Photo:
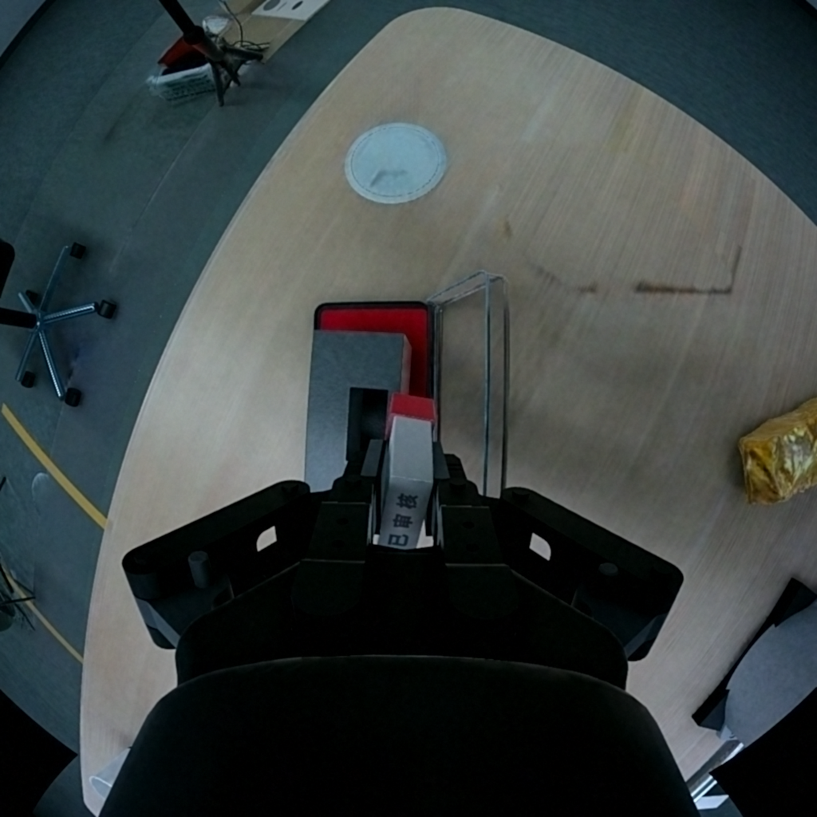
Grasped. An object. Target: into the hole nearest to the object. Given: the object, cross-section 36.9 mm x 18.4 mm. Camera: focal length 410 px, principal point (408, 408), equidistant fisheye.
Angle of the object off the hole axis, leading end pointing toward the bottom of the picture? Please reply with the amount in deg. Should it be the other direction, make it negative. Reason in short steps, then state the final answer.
Leading end at (406, 432)
50 mm back along its center line: (403, 496)
If it were straight, that would be at (394, 444)
The difference has a component of 54.0 px toward the bottom of the picture
At about 2.82 px/mm, that's 54.0 / 2.82 = 19.1 mm
Its tail end leans asin(19.1 / 50) = 22° that way, so its leading end points toward the top of the picture
Answer: -22
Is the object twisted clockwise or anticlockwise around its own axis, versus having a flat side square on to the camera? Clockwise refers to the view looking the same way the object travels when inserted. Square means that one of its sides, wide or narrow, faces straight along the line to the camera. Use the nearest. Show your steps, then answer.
Across its leading end, its midline runs from (386, 428) to (425, 435)
Square to the camera, that would run from (386, 431) to (426, 432)
So it's rolled about 8° clockwise
Answer: clockwise
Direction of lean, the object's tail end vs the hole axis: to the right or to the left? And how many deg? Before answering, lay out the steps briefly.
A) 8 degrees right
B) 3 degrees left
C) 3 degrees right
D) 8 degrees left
Leading end at (406, 432)
50 mm back along its center line: (403, 496)
If it were straight, that would be at (394, 444)
The difference has a component of 8.1 px to the right
At about 2.86 px/mm, that's 8.1 / 2.86 = 2.8 mm
Its tail end leans asin(2.8 / 50) = 3° that way, so its leading end points to the left
Answer: C
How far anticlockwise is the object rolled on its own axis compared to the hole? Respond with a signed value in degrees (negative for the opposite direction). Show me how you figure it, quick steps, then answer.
Across its leading end, its midline runs from (386, 428) to (425, 435)
Matched to the hole, that would run from (386, 431) to (426, 433)
So it's rolled about 7° clockwise
Answer: -7
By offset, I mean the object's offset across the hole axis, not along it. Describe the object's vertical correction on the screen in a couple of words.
Move it up
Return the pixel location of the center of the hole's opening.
(366, 425)
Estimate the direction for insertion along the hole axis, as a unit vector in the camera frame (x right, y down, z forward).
[0.08, -0.02, 1.00]
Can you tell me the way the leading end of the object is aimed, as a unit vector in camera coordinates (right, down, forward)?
[0.01, -0.40, 0.91]
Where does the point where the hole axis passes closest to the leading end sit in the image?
(360, 428)
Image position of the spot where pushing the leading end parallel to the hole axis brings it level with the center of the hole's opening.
(408, 429)
